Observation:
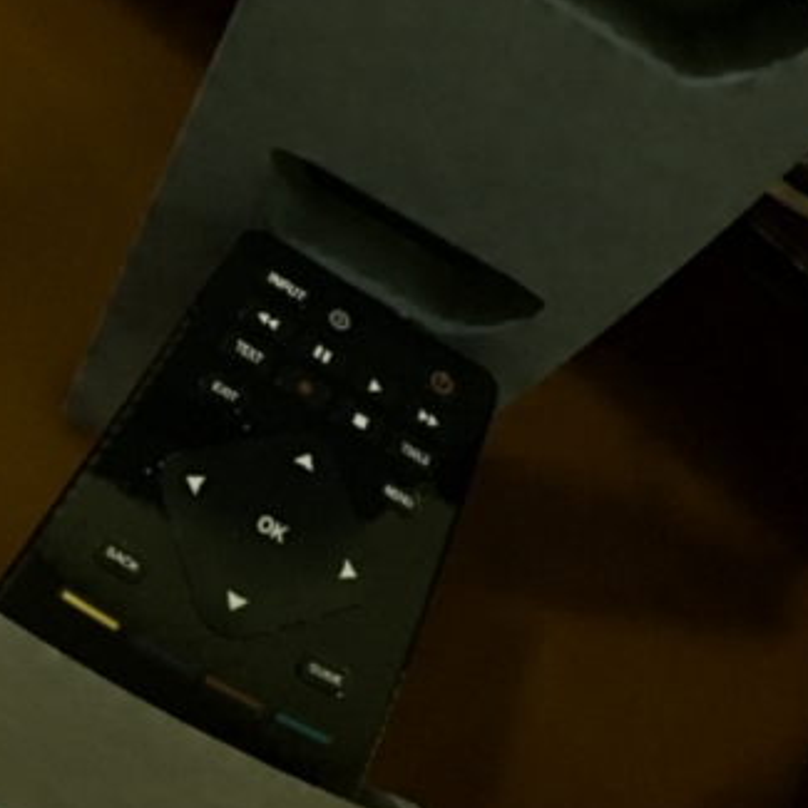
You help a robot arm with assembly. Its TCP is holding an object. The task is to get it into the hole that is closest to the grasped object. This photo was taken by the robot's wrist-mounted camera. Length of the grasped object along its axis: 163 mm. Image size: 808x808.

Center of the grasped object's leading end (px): (357, 326)
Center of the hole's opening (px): (388, 258)
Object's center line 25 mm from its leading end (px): (308, 426)
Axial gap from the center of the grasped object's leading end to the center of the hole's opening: 6.7 mm
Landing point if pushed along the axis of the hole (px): (367, 300)
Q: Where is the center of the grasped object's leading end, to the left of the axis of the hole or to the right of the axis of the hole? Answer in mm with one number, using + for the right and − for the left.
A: -0.8
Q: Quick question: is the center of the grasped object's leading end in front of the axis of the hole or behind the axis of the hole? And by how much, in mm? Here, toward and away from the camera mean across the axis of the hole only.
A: 13.6 mm behind
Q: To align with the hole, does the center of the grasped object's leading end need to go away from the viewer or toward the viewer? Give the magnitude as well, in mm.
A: 13.6 mm toward
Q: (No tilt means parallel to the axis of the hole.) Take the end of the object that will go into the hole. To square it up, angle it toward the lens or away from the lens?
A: Toward the lens
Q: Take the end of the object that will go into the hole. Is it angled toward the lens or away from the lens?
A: Away from the lens
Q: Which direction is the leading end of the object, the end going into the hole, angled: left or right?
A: right
